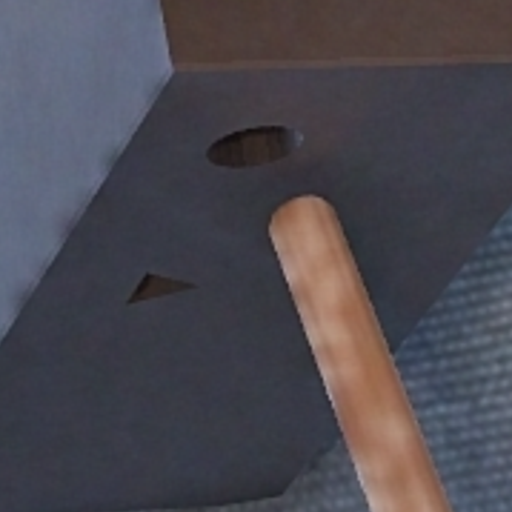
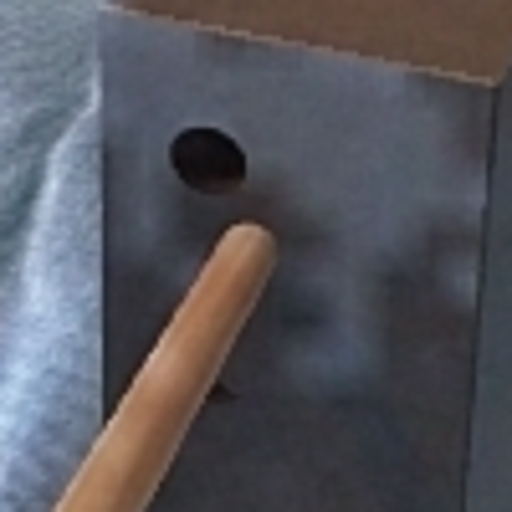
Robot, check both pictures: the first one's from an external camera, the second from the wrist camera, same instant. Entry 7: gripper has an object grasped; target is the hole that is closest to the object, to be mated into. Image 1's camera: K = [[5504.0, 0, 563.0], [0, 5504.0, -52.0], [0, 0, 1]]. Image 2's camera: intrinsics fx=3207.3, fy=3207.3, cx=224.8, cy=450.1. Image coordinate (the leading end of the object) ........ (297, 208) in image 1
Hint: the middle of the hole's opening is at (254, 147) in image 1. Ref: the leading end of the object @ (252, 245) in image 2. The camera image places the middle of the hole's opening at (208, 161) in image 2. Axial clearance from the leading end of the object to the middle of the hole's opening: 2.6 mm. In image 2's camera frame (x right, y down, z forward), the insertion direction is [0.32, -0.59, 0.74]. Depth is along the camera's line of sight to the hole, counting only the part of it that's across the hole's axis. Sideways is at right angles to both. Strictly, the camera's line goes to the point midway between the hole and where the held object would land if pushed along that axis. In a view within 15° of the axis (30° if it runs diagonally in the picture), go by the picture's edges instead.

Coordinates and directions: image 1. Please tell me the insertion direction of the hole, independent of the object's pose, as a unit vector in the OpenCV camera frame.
[-0.19, -0.89, 0.42]

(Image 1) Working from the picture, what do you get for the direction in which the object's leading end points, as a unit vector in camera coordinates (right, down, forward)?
[-0.33, -0.78, 0.53]

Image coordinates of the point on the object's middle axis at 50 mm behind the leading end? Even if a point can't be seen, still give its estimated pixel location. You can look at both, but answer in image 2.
(119, 476)

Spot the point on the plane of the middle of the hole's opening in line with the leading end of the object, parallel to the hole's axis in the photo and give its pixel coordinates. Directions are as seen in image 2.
(260, 231)

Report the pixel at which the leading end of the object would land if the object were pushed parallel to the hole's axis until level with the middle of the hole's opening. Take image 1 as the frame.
(292, 180)

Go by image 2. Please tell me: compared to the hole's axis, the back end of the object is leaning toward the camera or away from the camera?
toward

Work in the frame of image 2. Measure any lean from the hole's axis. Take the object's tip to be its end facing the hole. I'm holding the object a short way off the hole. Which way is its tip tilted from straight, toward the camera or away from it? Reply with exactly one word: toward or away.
away

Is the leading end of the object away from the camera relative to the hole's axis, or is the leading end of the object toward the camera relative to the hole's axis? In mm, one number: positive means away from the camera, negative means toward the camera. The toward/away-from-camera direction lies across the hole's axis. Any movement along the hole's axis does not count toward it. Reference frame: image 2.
4

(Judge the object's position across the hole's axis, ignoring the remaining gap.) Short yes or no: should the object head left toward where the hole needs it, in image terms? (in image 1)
Yes

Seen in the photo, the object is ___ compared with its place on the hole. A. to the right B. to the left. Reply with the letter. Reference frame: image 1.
A
